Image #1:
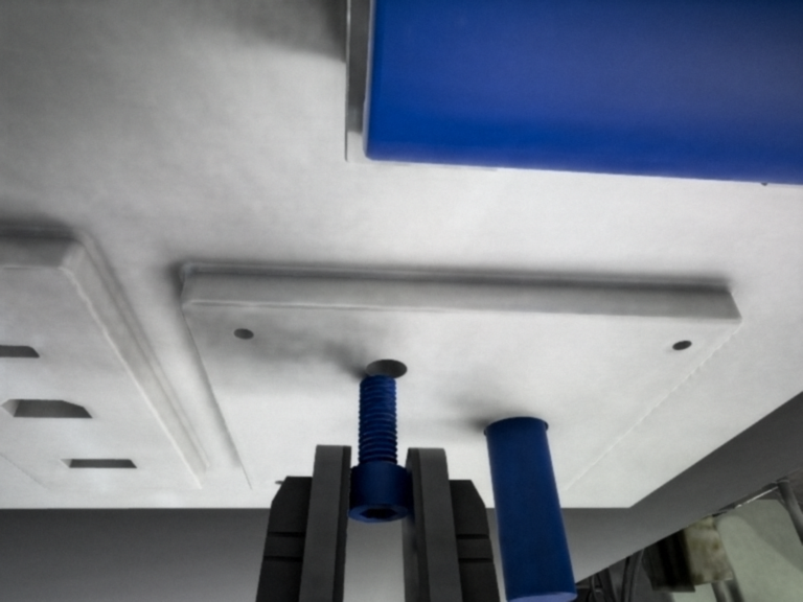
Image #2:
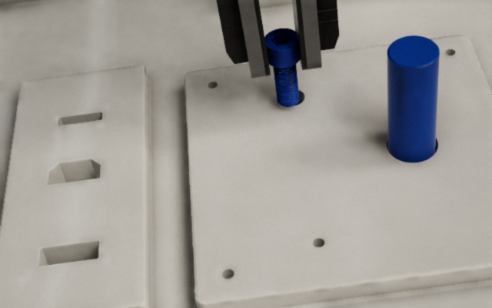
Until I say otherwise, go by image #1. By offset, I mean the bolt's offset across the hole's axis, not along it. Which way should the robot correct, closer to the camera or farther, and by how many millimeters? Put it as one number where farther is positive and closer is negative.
-2.9 mm

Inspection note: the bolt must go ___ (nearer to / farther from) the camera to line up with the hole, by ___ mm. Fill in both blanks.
Nearer to, 2.9 mm

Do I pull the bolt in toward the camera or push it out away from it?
Pull it in toward the camera, 2.9 mm.

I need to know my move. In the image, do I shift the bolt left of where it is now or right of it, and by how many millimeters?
Right of it, 1.9 mm

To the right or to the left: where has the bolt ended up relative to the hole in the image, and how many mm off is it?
To the left, 1.9 mm
